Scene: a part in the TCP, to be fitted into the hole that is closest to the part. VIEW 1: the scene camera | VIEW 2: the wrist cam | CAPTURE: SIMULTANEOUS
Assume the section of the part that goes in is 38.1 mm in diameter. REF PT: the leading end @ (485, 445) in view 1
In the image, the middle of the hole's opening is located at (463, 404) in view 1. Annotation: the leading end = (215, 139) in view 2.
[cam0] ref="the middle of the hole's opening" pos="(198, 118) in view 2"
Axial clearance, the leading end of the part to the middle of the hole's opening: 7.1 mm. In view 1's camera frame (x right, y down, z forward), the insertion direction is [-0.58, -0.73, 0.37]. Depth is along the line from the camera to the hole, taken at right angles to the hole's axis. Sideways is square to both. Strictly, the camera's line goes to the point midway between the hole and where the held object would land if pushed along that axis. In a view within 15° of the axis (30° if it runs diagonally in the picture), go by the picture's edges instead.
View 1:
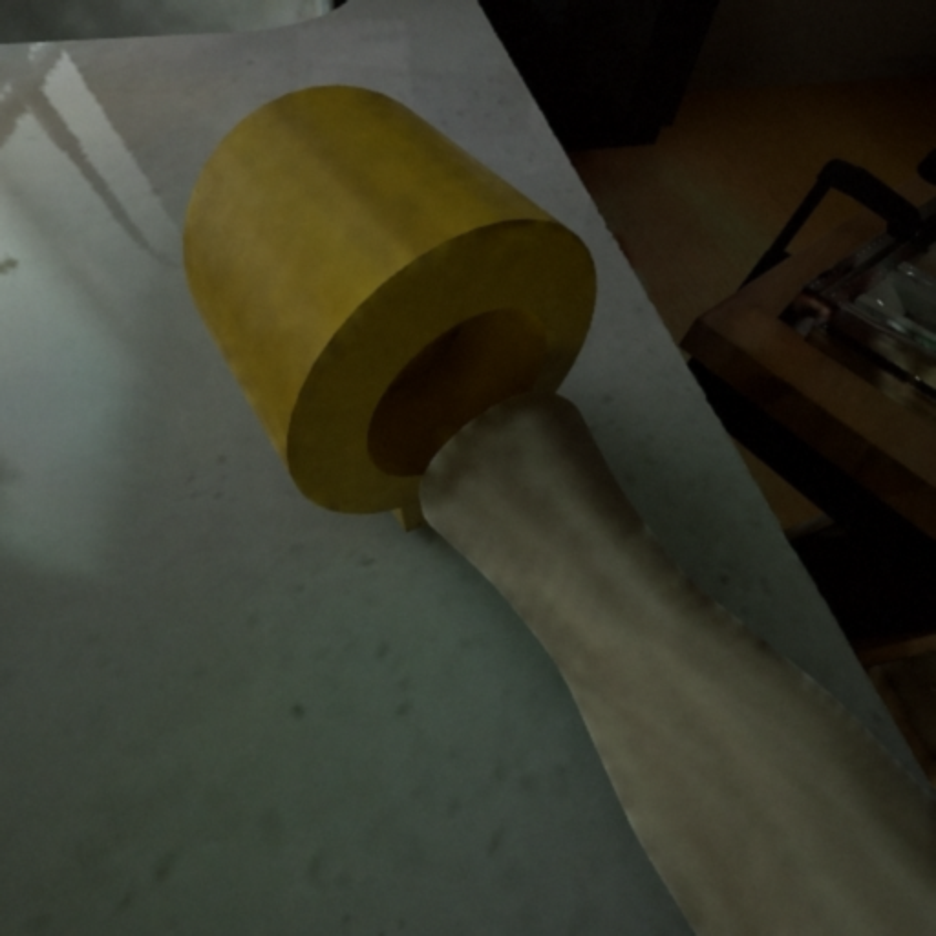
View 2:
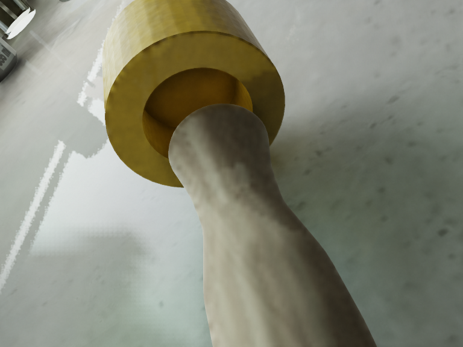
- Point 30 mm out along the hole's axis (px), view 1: (562, 519)
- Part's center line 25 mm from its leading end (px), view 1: (560, 542)
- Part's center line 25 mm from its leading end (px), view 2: (231, 183)
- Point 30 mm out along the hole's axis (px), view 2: (214, 165)
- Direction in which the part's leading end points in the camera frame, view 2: [-0.25, -0.66, 0.71]
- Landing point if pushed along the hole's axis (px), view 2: (211, 129)
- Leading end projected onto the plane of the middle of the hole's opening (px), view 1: (466, 422)

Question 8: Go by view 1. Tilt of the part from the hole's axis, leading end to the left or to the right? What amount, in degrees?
2.4° right

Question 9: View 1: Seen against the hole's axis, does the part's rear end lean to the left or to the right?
Left

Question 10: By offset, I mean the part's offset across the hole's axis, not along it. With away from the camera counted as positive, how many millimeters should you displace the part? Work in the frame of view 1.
-7 mm

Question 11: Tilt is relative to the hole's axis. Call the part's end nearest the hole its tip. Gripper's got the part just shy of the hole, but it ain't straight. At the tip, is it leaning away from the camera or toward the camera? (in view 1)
Toward

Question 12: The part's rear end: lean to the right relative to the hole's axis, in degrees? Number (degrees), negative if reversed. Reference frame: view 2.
0.2
